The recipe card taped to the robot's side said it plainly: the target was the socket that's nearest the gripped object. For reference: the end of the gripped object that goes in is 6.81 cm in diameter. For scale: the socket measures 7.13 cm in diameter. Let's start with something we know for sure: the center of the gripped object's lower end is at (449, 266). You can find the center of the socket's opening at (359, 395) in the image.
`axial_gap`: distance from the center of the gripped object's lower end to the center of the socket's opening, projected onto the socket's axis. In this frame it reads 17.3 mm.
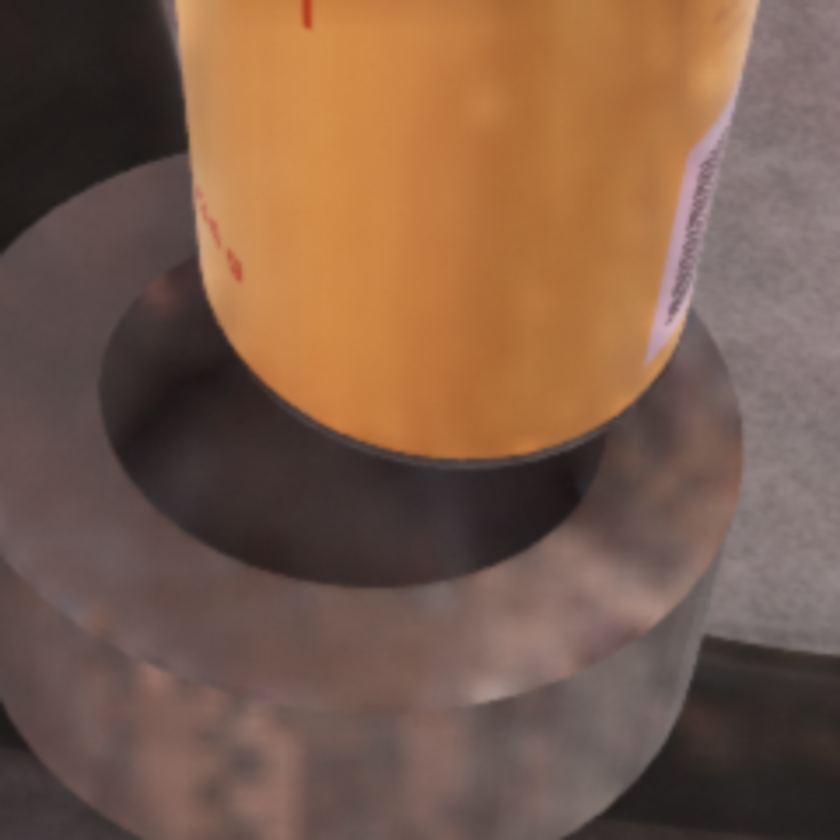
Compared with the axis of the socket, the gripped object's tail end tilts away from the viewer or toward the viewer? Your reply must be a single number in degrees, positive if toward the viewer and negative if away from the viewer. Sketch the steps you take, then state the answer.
If it were straight, the gripped object would be seen about 48° from end-on
It's seen about 39° from end-on
Its tail end leans 48 - 39 = 9° toward the viewer, so its bottom points away from the viewer
Final answer: 9

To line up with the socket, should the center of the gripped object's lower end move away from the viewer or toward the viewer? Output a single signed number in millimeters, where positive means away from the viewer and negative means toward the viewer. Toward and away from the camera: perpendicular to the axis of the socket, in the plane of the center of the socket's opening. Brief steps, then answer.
Bottom at (449, 266), socket at (359, 395)
Gap along the axis ≈ 17.3 mm
Pushed straight in, it lands at (441, 356)
Its miss has a component of 47.8 px away from the viewer
Scale that way ≈ 4.92 px/mm
Offset = 47.8 / 4.92 = 9.7 mm
Final answer: -9.7

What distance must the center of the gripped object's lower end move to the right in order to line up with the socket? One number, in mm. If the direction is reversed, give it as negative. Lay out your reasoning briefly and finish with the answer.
Bottom at (449, 266), socket at (359, 395)
Gap along the axis ≈ 17.3 mm
Pushed straight in, it lands at (441, 356)
Its miss has a component of 79.2 px to the right
Scale that way ≈ 7.01 px/mm
Offset = 79.2 / 7.01 = 11.3 mm
Final answer: -11.3

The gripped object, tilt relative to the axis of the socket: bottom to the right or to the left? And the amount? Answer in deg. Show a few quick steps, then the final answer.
Bottom at (449, 266)
30 mm back along its center line: (459, 117)
If it were straight, that would be at (465, 89)
The difference has a component of 4.1 px to the left
At about 7.9 px/mm, that's 4.1 / 7.9 = 0.5 mm
Its tail end leans asin(0.5 / 30) = 1° that way, so its bottom points to the right
Final answer: Right, 1°
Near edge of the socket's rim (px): (343, 586)
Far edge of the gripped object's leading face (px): (460, 80)
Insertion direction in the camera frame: [-0.20, 0.55, 0.81]
